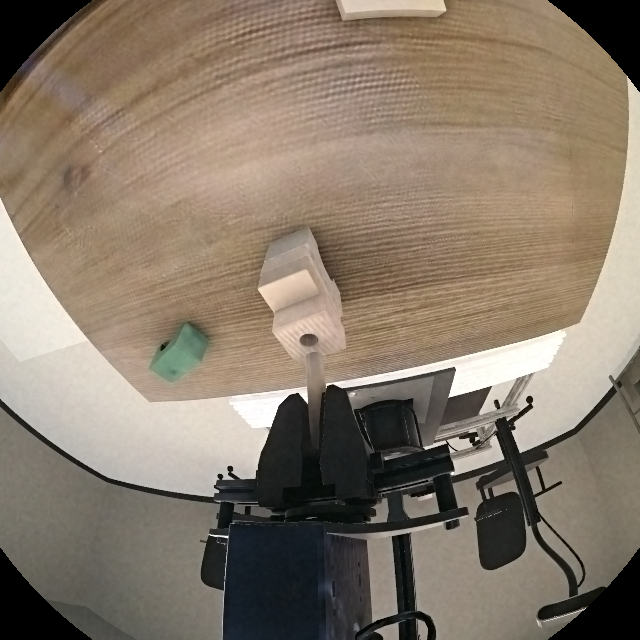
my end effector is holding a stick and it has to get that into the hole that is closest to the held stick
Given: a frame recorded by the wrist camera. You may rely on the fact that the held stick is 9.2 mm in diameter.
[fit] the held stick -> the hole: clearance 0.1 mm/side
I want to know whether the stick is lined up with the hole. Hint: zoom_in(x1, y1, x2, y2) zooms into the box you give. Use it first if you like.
zoom_in(250, 300, 370, 420)
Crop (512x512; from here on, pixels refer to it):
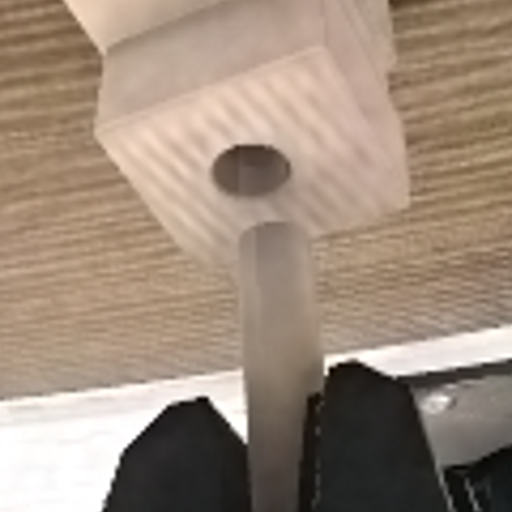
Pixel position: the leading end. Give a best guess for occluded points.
(273, 241)
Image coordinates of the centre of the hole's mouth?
(251, 174)
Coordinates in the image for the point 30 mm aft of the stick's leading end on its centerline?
(292, 468)
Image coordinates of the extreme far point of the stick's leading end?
(273, 262)
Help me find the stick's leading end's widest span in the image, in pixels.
75 px
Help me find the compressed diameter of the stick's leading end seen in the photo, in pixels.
42 px
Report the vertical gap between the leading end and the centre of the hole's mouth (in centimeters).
0.62 cm
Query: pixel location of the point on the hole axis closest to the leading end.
(251, 211)
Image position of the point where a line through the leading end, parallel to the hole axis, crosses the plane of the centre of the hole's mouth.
(272, 204)
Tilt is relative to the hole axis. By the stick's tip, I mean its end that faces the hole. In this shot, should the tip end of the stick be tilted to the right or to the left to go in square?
It should be tilted to the right.
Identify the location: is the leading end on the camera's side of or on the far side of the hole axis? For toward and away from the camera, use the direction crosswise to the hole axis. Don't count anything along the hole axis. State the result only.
Far side
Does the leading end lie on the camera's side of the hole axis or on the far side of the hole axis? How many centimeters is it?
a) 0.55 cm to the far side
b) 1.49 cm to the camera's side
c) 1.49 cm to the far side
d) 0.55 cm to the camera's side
a
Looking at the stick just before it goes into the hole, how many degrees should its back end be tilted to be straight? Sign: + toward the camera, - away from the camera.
+7°
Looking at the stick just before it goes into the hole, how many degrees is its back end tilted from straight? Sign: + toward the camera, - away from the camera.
-7°
